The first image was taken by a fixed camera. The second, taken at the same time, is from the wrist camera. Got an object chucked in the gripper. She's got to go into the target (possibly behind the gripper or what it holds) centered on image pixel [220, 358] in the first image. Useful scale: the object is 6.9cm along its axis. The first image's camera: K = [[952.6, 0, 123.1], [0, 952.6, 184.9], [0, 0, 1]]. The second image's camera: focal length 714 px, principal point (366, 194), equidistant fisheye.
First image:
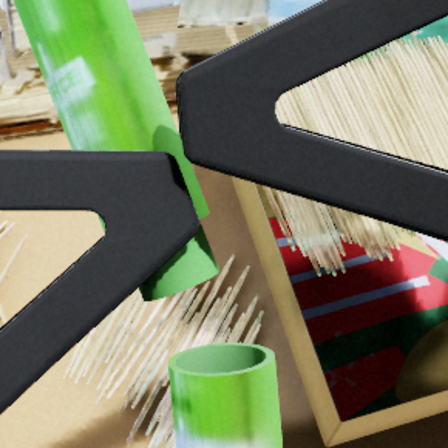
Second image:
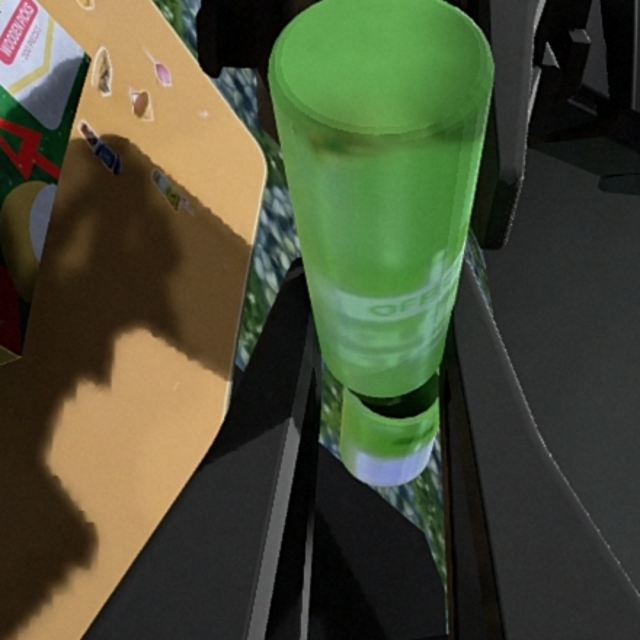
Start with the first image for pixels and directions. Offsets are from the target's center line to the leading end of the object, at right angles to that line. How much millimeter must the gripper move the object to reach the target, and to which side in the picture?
5.6 mm to the right
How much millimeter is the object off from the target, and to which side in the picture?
5.6 mm to the left
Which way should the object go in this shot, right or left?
It should go right.
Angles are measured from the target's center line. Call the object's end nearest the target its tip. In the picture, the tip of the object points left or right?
right
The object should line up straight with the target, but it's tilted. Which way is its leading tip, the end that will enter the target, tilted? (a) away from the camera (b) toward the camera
b
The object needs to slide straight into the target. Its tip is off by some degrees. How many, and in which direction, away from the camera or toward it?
5 degrees, toward the camera.
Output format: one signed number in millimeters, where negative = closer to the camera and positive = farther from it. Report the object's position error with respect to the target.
3.5
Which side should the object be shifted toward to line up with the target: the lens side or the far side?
the lens side
